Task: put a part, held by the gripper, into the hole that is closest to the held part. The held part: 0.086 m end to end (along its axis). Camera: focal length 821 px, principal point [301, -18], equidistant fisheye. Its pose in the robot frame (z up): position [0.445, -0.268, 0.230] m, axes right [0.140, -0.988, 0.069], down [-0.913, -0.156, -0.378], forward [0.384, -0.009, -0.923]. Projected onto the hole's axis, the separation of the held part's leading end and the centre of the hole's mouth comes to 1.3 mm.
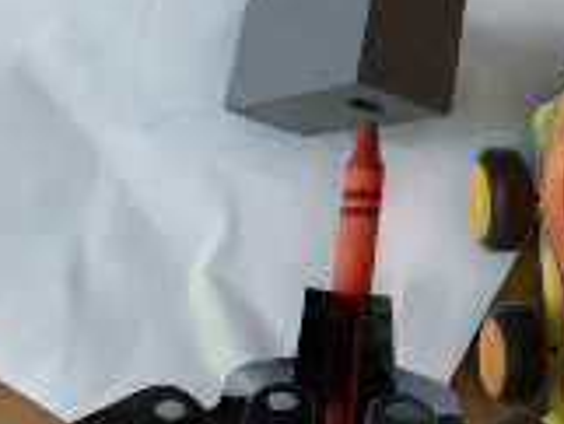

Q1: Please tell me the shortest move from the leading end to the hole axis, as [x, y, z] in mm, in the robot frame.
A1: [0.1, 1.5, 7.7]
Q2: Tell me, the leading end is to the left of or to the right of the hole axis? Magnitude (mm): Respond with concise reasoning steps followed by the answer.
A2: Leading end at [370, 120], hole at [370, 106]
Gap along the axis ≈ 1.3 mm
Pushed straight in, it lands at [371, 115]
Its miss has a component of 2.7 px to the right
Scale that way ≈ 4.31 px/mm
Offset = 2.7 / 4.31 = 0.6 mm
Answer: 0.6 mm right
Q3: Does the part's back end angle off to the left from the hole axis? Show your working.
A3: Leading end at [370, 120]
50 mm back along its center line: [346, 332]
If it were straight, that would be at [332, 331]
The difference has a component of 14.5 px to the right
At about 4.45 px/mm, that's 14.5 / 4.45 = 3.3 mm
Its back end leans asin(3.3 / 50) = 4° that way, so its leading end points to the left
Answer: No
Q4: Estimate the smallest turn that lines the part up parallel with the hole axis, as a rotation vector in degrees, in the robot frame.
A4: [0, 2, -4]
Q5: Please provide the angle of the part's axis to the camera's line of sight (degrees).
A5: 78
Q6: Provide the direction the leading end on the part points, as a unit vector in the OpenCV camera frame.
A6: [0.12, -0.93, 0.35]
